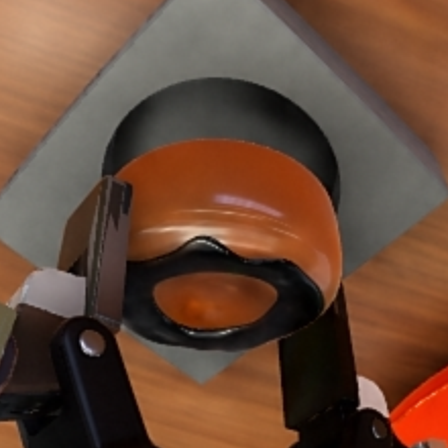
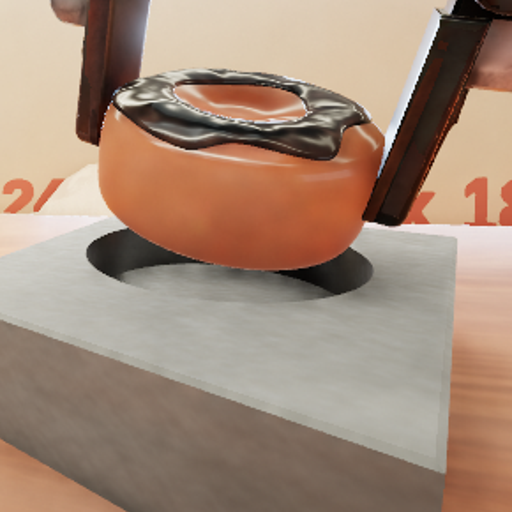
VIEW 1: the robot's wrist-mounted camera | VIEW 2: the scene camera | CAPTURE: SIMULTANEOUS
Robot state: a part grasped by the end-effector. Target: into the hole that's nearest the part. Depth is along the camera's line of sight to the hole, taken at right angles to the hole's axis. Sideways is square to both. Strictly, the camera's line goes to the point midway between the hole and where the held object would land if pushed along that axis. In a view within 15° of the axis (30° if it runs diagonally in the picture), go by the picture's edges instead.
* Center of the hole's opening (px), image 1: (219, 192)
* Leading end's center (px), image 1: (216, 217)
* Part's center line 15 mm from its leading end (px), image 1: (215, 266)
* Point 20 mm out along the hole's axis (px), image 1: (213, 232)
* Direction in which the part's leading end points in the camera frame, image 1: [-0.05, -0.80, 0.60]
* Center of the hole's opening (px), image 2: (215, 251)
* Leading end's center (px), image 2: (217, 200)
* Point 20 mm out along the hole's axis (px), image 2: (217, 172)
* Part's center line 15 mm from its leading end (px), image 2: (231, 144)
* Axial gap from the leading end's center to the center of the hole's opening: 13.1 mm
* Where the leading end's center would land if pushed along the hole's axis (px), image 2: (216, 251)
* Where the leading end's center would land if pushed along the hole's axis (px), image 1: (220, 192)

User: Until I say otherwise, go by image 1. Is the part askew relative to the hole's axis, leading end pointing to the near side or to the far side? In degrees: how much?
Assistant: Near side, 19°

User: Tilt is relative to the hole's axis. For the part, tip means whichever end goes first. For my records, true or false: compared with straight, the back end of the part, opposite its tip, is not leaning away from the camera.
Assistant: False

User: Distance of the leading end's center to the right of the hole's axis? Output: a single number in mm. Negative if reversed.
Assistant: +0.2

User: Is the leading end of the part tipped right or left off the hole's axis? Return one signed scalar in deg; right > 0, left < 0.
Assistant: -6

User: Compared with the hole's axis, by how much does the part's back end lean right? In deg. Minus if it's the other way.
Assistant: +6

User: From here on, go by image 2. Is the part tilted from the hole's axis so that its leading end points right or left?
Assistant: Left

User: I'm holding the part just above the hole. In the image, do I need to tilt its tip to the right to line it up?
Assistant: Yes
